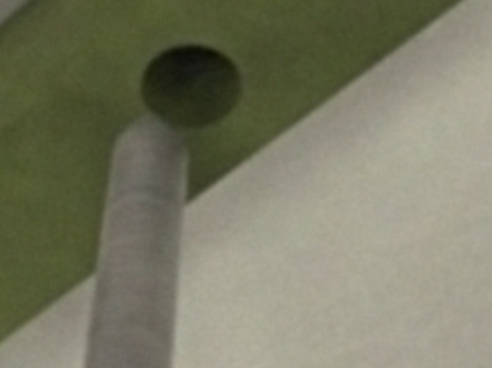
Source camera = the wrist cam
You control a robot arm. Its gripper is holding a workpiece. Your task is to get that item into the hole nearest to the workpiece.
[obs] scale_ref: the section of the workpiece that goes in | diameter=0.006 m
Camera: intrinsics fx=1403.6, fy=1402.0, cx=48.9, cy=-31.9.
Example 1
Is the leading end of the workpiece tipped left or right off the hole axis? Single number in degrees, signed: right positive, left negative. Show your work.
Leading end at [153, 129]
20 mm back along its center line: [135, 296]
If it were straight, that would be at [155, 299]
The difference has a component of 19.7 px left
At about 14.18 px/mm, that's 19.7 / 14.18 = 1.4 mm
Its back end leans asin(1.4 / 20) = 4° that way, so its leading end points right
=> 4
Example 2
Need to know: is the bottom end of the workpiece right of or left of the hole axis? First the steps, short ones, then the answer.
Leading end at [153, 129], hole at [191, 87]
Gap along the axis ≈ 6.7 mm
Pushed straight in, it lands at [152, 83]
Its miss has a component of 38.1 px left
Scale that way ≈ 11.53 px/mm
Offset = 38.1 / 11.53 = 3.3 mm
=> left
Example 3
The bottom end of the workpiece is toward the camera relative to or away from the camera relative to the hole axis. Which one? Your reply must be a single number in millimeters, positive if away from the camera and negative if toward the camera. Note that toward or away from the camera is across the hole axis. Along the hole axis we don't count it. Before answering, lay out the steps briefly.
Leading end at [153, 129], hole at [191, 87]
Gap along the axis ≈ 6.7 mm
Pushed straight in, it lands at [152, 83]
Its miss has a component of 4.6 px toward the camera
Scale that way ≈ 9.44 px/mm
Offset = 4.6 / 9.44 = 0.5 mm
=> -0.5
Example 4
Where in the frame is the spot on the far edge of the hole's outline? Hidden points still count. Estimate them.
[192, 128]
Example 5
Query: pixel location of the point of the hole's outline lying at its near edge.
[190, 44]
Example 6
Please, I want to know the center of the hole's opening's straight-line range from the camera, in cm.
12.3 cm
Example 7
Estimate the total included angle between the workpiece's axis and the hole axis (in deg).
4°
